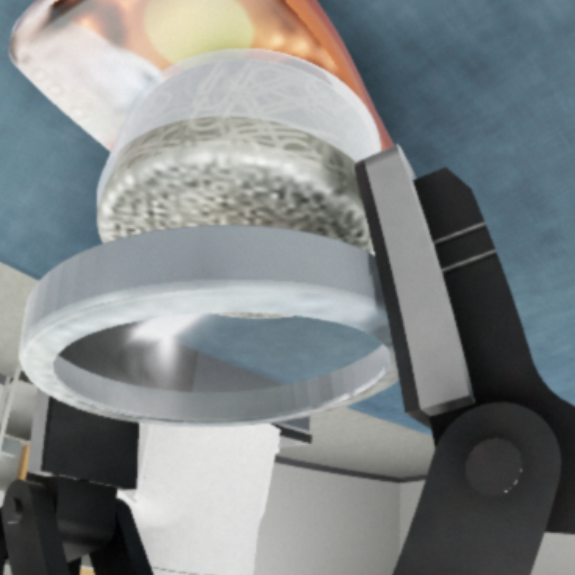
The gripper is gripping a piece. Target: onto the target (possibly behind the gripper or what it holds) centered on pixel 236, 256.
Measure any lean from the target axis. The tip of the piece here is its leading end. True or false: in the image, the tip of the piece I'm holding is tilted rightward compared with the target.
False
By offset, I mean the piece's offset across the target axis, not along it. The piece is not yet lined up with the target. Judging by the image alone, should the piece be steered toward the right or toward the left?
Toward the right
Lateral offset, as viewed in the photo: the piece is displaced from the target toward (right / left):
Left
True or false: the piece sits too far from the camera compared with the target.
False
